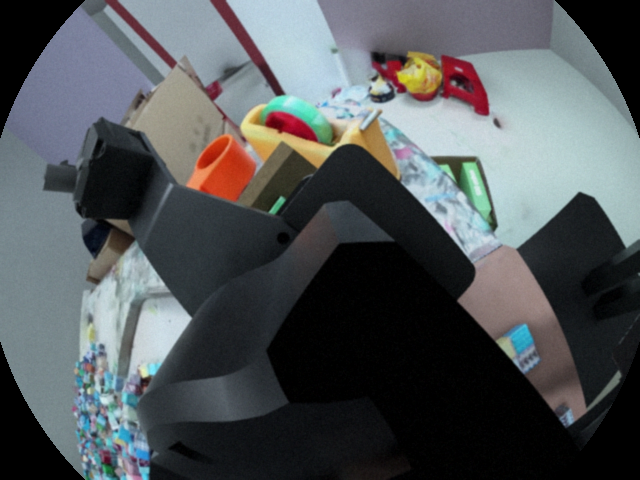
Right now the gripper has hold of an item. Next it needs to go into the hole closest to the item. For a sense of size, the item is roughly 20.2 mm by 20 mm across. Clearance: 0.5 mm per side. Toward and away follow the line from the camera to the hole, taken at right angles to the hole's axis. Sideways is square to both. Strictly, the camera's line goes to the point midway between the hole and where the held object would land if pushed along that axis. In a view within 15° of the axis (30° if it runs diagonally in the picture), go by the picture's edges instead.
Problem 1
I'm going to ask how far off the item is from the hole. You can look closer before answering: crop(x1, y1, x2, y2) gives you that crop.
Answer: crop(230, 160, 330, 260)
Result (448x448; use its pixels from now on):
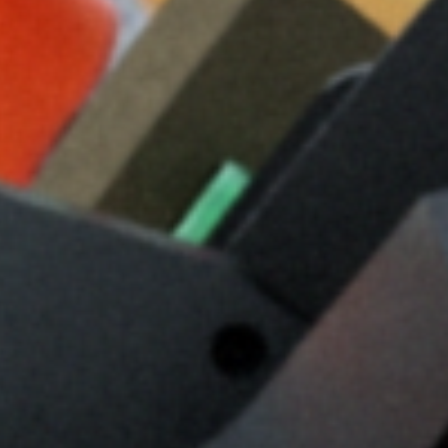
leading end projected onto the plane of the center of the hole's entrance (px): (203, 194)
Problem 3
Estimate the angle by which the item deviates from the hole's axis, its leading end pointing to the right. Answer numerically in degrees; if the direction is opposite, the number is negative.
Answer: -4.1
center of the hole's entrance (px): (219, 230)
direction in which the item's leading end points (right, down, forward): [-0.68, -0.66, 0.32]
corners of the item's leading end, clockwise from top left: (228, 159), (287, 184), (220, 271), (155, 256)
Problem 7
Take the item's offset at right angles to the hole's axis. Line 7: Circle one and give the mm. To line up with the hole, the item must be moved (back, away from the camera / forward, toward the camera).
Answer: Back, away from the camera, 9.5 mm
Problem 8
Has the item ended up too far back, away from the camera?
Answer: No
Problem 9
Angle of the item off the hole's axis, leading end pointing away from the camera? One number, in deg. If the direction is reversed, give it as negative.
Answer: -13.9
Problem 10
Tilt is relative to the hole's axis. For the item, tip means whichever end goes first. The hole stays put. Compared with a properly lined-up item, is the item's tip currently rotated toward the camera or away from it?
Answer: The tip is rotated 13.9° toward the camera.
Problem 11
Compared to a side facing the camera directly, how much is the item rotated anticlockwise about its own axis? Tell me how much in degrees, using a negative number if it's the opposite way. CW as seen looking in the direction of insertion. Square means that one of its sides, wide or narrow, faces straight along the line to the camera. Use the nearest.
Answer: 15.1
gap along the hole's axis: 8.0 mm
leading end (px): (223, 218)
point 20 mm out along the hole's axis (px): (272, 294)
